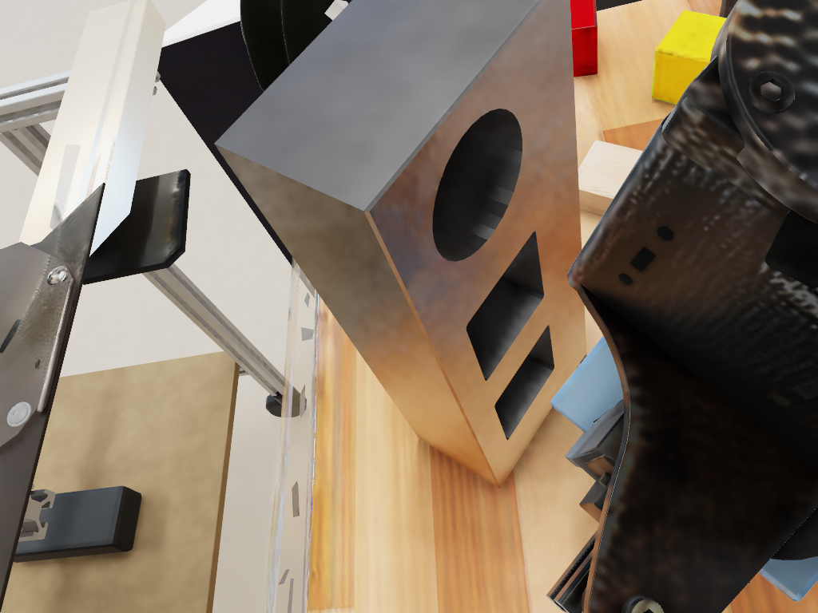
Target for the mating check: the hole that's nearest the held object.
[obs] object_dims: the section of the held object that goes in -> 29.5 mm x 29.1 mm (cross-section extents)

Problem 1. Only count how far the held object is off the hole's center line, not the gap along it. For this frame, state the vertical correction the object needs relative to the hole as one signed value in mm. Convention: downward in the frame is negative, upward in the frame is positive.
+2 mm
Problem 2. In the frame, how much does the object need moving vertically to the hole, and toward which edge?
2 mm, toward the top edge
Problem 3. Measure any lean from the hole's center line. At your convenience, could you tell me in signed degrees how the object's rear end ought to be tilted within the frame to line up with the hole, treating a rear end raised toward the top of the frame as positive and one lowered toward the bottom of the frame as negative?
+12°
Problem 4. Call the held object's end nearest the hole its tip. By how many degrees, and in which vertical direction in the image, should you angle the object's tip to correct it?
12° down
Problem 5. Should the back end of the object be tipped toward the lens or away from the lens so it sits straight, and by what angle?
Toward the lens, 9°
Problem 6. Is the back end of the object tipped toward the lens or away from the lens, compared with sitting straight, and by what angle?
Away from the lens, 9°
